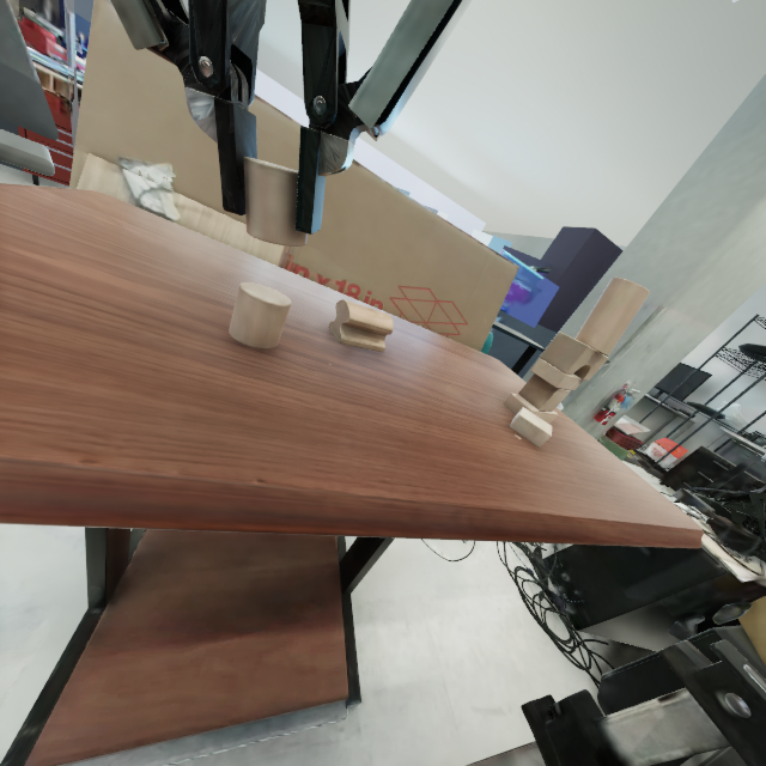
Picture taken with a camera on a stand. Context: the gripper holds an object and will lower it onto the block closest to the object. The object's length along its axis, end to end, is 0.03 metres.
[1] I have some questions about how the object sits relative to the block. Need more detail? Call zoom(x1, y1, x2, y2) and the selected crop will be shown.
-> zoom(160, 100, 410, 350)
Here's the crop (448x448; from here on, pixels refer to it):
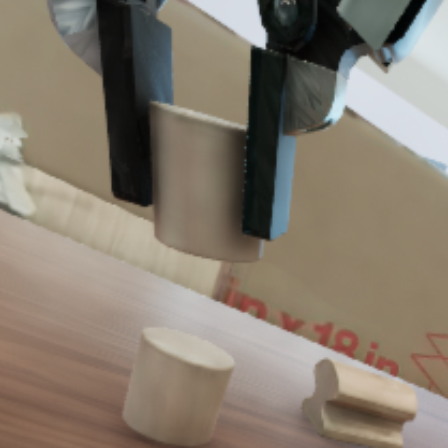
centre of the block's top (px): (190, 346)
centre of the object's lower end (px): (210, 247)
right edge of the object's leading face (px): (261, 258)
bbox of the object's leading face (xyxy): [154, 232, 261, 263]
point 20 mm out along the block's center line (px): (206, 285)
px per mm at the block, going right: 3.4
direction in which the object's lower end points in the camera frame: [-0.24, 0.78, 0.58]

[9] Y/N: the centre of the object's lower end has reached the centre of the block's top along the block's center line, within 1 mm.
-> no
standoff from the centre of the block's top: 31.4 mm
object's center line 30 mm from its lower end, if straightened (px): (240, 130)
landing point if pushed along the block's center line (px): (183, 349)

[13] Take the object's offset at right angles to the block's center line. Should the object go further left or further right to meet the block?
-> right

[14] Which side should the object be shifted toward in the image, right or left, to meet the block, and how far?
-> Right, 1.7 mm

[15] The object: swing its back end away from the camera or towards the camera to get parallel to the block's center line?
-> away

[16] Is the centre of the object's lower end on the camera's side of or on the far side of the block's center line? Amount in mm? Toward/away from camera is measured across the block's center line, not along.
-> Can't tell exactly from this view: probably between 12.0 mm to the camera's side and 2.0 mm to the camera's side. A closer look or another angle would help.
